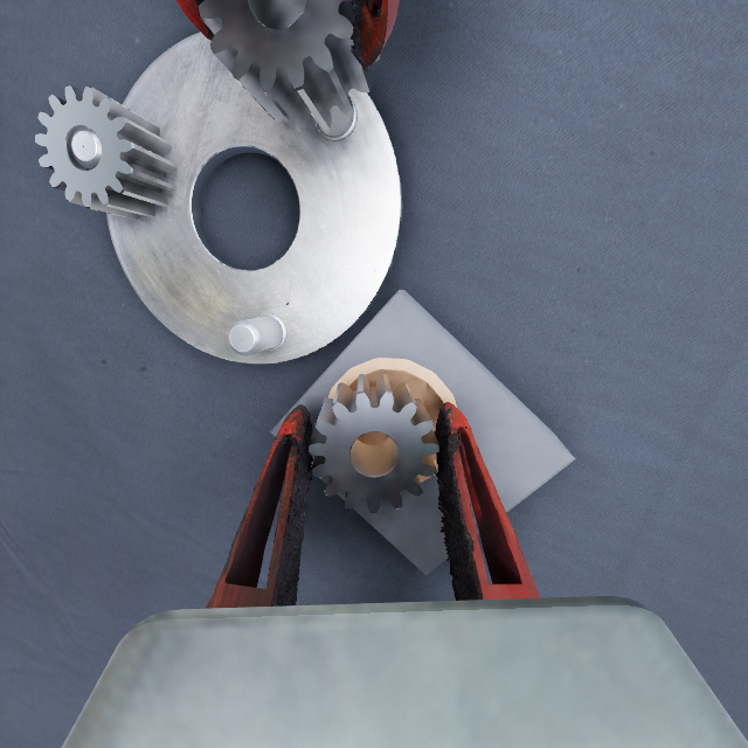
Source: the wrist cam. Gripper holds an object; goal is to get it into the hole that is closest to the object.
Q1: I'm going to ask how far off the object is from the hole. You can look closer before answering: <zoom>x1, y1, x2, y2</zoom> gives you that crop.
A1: <zoom>280, 250, 550, 520</zoom>
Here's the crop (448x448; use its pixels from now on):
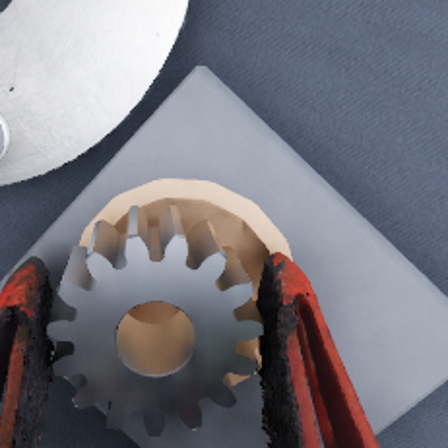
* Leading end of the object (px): (152, 292)
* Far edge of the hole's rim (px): (151, 370)
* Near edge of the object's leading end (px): (182, 207)
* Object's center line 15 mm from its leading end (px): (154, 318)
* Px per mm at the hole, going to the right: 4.0
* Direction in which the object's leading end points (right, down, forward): [-0.03, -0.22, 0.98]
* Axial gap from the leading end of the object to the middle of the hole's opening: 10.1 mm
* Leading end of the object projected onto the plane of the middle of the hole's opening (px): (159, 277)

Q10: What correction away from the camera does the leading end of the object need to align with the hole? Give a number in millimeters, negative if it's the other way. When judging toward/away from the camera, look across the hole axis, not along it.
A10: +1.0

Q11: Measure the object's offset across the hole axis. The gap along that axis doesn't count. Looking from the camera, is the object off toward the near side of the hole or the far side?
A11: Near side

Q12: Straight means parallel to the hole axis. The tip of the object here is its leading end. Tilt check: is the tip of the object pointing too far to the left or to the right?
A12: left

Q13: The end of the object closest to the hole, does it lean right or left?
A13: It leans left.

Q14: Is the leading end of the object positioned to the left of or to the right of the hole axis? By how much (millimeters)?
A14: Left, 6.4 mm

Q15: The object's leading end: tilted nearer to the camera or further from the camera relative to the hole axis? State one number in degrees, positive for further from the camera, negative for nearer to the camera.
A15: +3.6
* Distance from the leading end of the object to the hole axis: 6.4 mm
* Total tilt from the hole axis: 10.3°
